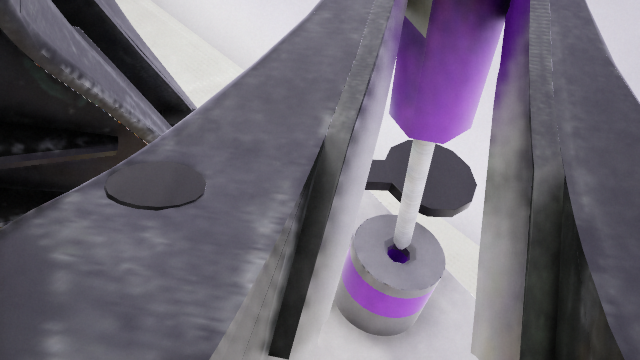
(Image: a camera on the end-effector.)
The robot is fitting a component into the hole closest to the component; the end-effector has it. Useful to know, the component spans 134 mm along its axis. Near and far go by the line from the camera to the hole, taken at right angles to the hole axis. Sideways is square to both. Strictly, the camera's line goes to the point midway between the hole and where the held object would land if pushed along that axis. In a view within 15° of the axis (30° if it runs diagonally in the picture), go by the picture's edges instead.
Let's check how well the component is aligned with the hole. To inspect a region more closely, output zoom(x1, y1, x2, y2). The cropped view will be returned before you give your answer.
zoom(330, 180, 450, 300)
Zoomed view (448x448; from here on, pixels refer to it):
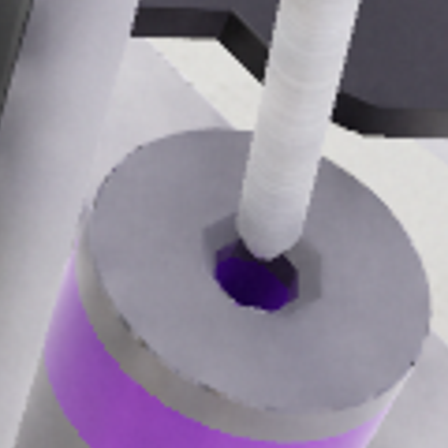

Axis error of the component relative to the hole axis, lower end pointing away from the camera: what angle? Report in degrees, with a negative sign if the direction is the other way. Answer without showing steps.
20

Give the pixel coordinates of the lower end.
(264, 244)

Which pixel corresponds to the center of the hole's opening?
(262, 263)

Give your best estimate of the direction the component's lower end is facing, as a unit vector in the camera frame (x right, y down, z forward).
[0.00, 0.48, 0.88]

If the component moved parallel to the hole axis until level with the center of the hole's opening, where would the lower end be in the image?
(255, 262)
